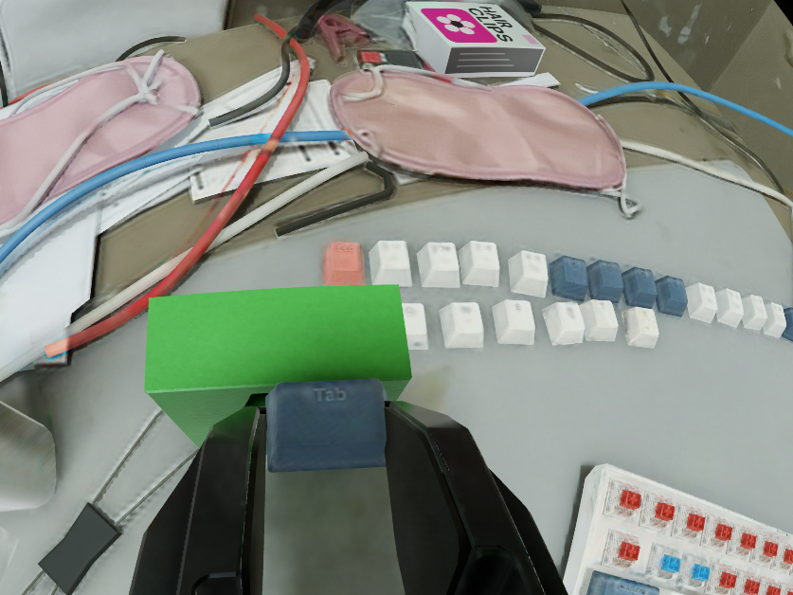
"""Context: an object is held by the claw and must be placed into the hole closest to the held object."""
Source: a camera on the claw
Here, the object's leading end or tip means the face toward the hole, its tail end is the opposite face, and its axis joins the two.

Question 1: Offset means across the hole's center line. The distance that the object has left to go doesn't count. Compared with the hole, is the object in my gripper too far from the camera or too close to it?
It's too close to the camera.
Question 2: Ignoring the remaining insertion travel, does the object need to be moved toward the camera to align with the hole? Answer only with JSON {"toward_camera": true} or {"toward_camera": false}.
{"toward_camera": false}
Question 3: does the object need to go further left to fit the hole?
yes
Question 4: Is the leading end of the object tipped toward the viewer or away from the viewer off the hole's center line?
Away
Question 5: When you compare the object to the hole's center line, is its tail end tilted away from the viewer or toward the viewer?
Toward
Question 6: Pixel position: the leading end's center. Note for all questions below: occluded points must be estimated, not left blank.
[327, 384]
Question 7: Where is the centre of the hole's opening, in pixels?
[303, 398]
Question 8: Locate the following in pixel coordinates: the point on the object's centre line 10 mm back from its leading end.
[330, 427]
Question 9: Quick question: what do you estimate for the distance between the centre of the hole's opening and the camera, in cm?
12.5 cm
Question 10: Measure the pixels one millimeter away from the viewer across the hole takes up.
1.2
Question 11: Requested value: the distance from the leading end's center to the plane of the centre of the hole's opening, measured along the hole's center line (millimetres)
1
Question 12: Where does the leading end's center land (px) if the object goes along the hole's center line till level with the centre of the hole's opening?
[327, 379]
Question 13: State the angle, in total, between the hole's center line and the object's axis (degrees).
3.7
